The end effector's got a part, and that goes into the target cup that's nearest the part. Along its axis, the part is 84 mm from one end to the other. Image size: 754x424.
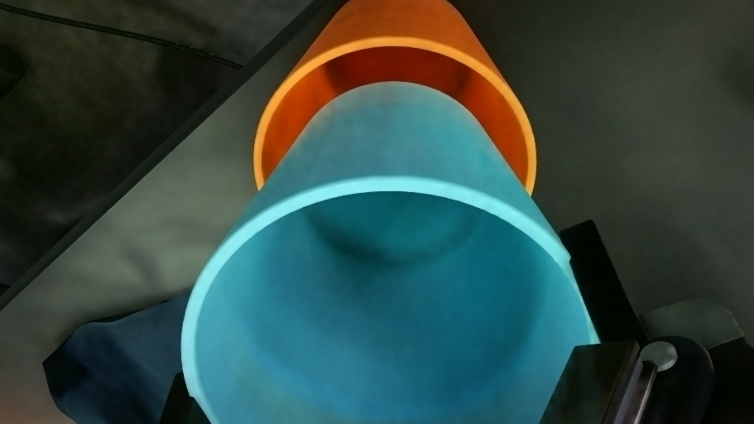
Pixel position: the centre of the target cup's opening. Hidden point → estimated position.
(394, 171)
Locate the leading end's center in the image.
(393, 175)
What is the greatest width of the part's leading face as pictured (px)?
202
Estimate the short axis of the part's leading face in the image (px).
182
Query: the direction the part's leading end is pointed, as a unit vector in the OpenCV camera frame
[0.04, -0.44, 0.90]
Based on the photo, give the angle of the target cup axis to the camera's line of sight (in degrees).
30
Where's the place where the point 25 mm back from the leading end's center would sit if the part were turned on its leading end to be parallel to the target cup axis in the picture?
(391, 226)
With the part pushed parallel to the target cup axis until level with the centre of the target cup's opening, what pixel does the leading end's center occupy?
(393, 168)
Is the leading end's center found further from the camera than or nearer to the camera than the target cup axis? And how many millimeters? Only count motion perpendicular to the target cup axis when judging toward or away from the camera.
1 mm nearer
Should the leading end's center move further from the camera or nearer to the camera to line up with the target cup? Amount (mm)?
1 mm further
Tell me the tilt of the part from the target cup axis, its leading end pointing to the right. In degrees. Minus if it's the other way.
-1
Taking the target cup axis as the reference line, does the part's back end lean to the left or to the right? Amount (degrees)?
1° right
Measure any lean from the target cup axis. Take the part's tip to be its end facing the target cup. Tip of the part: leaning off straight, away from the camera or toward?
Away
